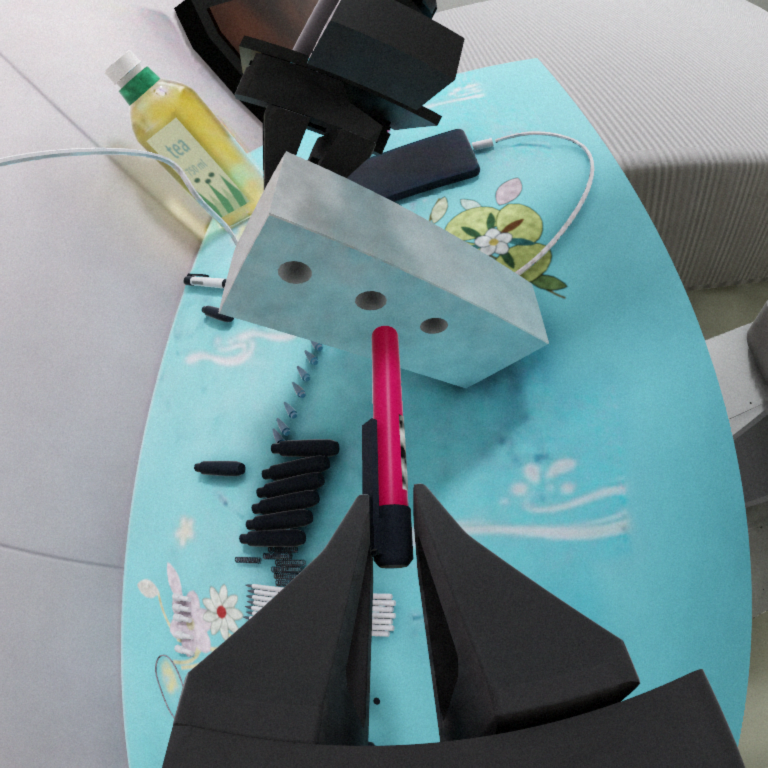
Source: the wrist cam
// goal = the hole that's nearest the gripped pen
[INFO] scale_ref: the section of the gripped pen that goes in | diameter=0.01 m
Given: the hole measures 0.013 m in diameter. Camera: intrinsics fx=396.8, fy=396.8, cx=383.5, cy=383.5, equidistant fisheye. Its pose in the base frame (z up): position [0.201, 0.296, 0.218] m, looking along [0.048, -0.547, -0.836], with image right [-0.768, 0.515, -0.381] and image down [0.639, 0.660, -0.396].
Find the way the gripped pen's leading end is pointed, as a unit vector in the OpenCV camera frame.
[-0.03, -0.83, 0.56]

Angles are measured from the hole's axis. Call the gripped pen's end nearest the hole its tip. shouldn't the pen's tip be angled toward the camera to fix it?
yes

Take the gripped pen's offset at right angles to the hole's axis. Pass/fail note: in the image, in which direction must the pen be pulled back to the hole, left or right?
Left

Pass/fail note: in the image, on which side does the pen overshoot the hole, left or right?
Right

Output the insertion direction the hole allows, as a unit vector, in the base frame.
[-0.53, -0.85, 0.00]

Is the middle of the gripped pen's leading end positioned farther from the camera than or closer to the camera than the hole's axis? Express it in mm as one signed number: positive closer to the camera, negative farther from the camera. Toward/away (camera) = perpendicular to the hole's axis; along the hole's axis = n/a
+2

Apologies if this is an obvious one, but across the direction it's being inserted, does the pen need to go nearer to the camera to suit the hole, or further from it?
further

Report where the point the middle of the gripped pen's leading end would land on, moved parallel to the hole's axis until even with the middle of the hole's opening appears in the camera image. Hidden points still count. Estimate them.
(383, 297)

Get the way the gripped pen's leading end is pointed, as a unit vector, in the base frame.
[-0.48, -0.87, -0.13]

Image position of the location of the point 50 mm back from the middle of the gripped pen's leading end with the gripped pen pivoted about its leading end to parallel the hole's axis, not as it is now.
(389, 463)

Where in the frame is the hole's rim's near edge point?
(370, 290)

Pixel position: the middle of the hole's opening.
(370, 301)

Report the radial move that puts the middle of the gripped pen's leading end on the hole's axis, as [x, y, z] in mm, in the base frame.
[4.6, -2.9, 0.1]

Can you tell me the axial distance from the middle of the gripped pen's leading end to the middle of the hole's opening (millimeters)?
17 mm

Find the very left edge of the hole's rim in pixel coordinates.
(354, 301)

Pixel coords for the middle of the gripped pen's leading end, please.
(384, 333)
